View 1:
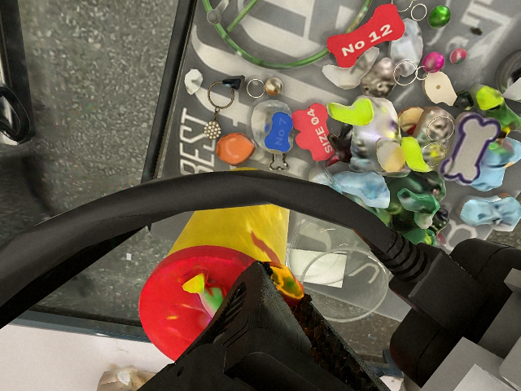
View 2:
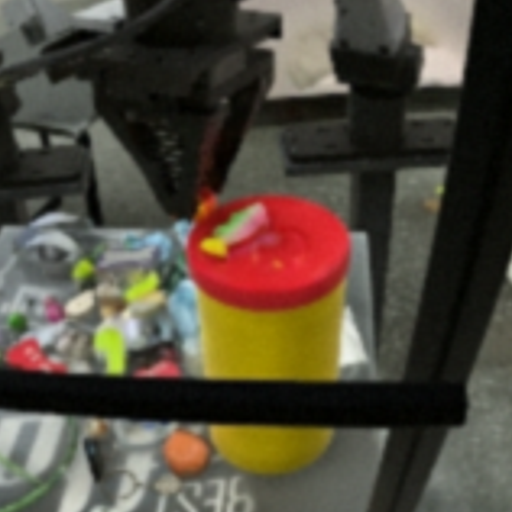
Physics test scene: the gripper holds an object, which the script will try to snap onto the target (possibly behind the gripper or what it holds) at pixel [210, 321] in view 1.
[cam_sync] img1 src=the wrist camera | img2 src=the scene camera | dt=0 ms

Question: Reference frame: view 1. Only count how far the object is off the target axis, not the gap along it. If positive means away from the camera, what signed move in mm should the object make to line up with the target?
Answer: +38.9 mm
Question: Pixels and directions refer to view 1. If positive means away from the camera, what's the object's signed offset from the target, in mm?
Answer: -38.9 mm
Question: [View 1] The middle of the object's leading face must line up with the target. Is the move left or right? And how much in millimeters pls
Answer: Left, 30.2 mm
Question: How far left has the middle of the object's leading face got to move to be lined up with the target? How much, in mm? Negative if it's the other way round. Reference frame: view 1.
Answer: +30.2
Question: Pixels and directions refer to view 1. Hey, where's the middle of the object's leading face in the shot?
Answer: x=274, y=283
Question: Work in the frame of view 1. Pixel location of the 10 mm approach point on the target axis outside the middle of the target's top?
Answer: x=206, y=334
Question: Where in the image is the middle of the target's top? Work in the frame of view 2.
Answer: x=268, y=238
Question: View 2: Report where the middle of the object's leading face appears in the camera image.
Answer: x=193, y=207
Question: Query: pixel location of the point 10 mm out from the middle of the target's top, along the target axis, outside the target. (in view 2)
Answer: x=267, y=223
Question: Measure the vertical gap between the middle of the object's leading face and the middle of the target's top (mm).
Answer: 3.8 mm
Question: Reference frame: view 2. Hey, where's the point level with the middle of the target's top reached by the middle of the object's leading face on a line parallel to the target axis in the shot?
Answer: x=193, y=212
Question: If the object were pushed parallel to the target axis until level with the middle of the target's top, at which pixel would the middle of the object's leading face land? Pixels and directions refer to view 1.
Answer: x=274, y=278
